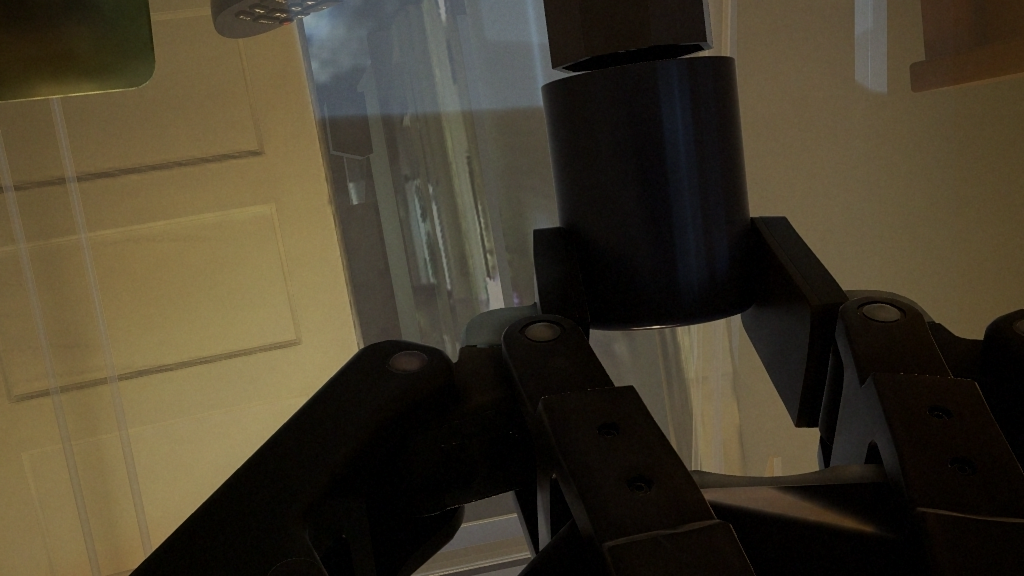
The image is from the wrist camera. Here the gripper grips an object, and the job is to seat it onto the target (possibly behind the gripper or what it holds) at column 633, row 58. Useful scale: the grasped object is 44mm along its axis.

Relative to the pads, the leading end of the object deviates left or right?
Left
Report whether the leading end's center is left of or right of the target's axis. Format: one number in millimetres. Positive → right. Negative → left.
0.2
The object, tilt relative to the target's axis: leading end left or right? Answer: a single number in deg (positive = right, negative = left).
0.4
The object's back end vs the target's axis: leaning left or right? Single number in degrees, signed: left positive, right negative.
0.4
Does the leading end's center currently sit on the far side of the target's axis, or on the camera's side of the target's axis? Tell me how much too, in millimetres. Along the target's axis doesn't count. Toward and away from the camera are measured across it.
Far side, 2.0 mm
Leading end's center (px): (636, 73)
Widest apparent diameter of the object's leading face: 196 px
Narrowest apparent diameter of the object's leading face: 19 px
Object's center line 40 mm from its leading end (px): (661, 293)
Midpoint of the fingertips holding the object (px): (654, 272)
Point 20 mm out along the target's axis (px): (647, 171)
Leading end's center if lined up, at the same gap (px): (635, 73)
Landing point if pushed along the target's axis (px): (634, 59)
